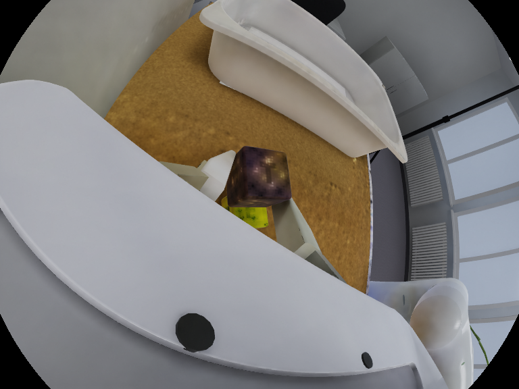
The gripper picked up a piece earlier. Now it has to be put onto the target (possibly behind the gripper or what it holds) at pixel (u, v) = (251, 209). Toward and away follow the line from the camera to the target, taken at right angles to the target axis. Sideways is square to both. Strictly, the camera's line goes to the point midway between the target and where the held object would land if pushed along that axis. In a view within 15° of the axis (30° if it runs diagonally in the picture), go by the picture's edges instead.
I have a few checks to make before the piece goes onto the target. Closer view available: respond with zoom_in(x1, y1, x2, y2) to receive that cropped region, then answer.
zoom_in(170, 140, 290, 260)
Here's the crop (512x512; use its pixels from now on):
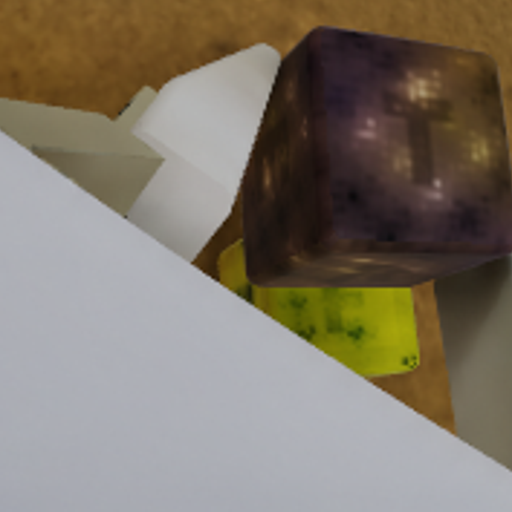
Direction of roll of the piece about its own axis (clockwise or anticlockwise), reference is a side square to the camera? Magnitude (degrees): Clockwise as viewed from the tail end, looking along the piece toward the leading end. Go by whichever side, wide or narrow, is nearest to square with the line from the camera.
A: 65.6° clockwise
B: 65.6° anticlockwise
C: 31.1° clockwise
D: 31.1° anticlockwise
C
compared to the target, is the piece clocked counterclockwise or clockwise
clockwise
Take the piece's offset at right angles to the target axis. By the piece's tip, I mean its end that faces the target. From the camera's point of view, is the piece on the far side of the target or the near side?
The near side
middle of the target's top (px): (347, 296)
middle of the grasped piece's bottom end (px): (325, 197)
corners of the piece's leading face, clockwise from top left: (235, 102), (397, 119), (413, 288), (242, 287)
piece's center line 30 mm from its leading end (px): (403, 150)
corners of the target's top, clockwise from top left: (267, 221), (404, 220), (422, 366), (283, 380)
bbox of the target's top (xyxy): [267, 220, 422, 380]
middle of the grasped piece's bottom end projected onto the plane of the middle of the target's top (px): (276, 227)
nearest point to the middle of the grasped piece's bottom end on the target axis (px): (405, 276)
